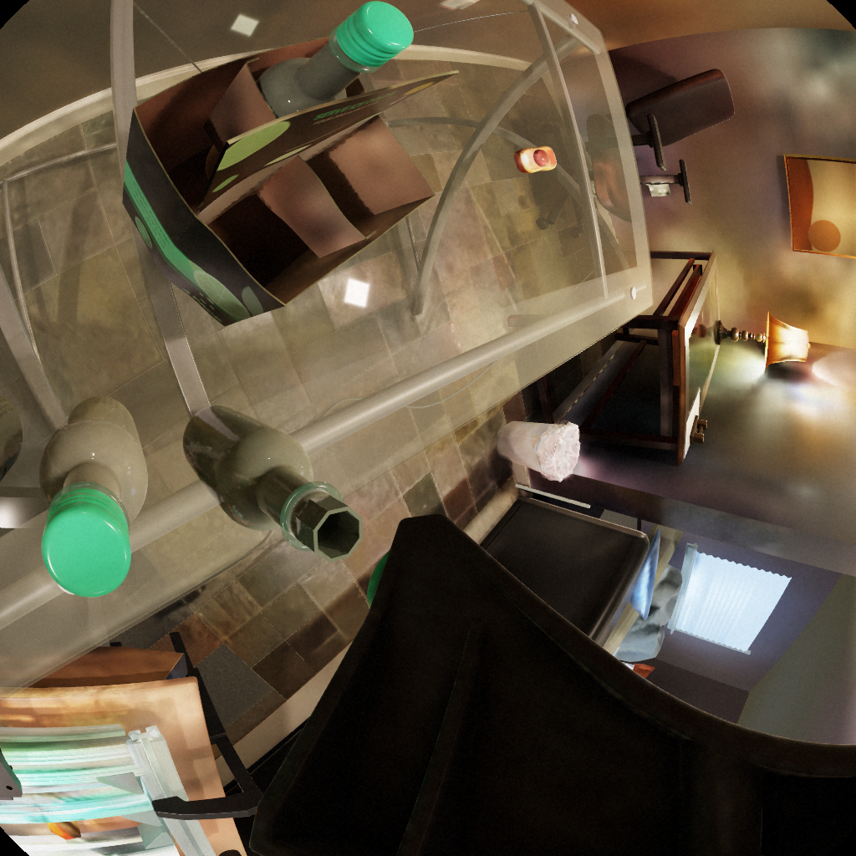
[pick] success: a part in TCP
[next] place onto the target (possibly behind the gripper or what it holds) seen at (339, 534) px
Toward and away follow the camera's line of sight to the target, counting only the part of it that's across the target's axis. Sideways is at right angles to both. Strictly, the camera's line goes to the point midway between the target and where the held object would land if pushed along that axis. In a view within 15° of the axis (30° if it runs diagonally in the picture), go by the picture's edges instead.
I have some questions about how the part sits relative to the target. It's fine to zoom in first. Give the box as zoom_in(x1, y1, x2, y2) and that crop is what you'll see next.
zoom_in(290, 450, 510, 670)
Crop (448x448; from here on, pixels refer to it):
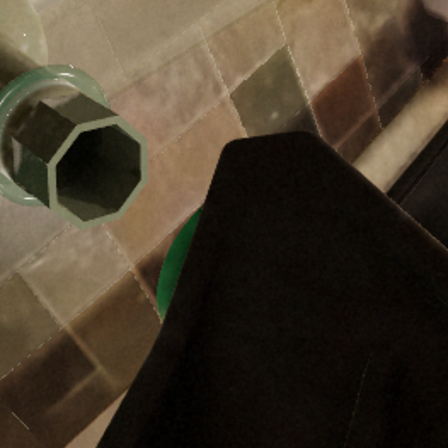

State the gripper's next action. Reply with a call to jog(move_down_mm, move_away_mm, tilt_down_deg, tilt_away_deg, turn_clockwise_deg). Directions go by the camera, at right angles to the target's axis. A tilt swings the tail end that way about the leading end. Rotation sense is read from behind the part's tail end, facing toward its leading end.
jog(-0.3, 0.0, -1, -1, 0)
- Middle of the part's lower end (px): x=233, y=265
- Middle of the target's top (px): x=99, y=173
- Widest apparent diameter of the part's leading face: 190 px
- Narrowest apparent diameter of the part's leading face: 120 px
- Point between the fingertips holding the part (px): x=314, y=190
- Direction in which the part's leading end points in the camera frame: [-0.69, -0.19, 0.70]
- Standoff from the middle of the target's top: 33.6 mm
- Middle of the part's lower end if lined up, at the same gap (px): x=234, y=263
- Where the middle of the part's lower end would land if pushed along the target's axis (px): x=99, y=175
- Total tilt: 1.6°
